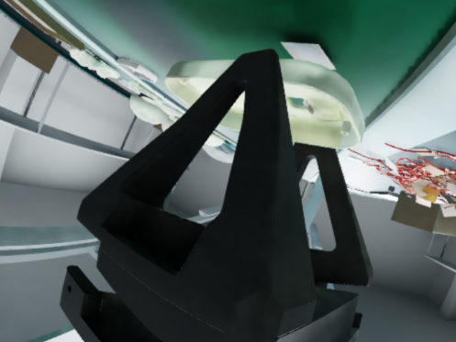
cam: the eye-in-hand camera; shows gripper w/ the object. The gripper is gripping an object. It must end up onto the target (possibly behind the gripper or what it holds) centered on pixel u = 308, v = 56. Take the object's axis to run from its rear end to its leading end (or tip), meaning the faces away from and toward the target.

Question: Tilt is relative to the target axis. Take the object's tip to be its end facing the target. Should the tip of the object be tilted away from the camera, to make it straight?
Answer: No

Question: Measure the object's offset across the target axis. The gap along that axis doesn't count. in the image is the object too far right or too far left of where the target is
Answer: too far left

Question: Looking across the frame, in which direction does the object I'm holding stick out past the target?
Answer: To the left.

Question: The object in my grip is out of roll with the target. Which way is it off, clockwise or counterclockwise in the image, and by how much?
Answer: Clockwise, by 2°.

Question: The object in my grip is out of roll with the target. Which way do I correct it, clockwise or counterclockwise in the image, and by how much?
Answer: Counterclockwise, by 2°.
